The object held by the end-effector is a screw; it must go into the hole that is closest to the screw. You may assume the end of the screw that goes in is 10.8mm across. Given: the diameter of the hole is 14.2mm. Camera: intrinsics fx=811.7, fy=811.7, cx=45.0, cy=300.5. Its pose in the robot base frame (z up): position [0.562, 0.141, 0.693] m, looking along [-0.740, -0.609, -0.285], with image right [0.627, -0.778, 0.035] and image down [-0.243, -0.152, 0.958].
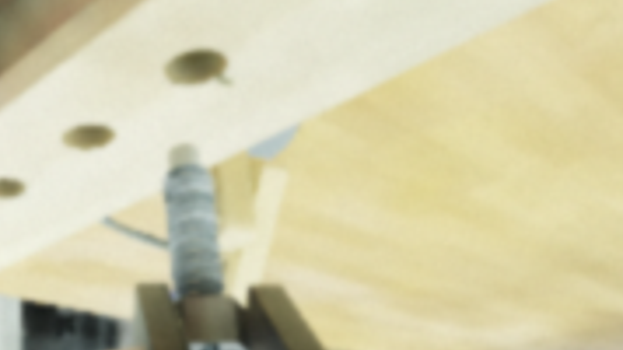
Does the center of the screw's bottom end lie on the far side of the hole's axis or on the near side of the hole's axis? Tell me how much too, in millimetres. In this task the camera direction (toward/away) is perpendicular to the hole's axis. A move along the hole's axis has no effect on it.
far side, 4.5 mm

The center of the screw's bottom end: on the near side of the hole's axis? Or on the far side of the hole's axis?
far side

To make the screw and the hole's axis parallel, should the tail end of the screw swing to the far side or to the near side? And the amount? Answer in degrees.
far side, 8.5°

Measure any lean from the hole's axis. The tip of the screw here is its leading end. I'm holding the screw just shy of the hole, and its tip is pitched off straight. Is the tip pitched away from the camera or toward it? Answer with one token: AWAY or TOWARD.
AWAY

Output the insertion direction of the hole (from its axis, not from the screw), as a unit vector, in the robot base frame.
[0.00, 0.00, -1.00]

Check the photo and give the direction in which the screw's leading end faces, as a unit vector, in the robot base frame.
[-0.11, -0.10, -0.99]

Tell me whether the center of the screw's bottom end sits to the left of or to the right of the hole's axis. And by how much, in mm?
left, 4.7 mm

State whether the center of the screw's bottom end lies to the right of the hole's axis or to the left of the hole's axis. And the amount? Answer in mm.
left, 4.7 mm

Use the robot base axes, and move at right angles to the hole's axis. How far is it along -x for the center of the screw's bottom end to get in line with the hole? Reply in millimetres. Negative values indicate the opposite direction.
-6.4

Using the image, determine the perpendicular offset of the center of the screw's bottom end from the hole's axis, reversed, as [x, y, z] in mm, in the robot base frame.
[6.4, 0.6, 0.0]
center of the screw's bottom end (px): [183, 151]
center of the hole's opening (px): [195, 68]
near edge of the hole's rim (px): [194, 50]
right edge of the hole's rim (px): [227, 63]
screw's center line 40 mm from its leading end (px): [201, 308]
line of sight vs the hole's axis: 58.5°
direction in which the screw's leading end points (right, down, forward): [-0.02, -0.91, 0.42]
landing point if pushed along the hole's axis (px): [176, 81]
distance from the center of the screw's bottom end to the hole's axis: 6.5 mm
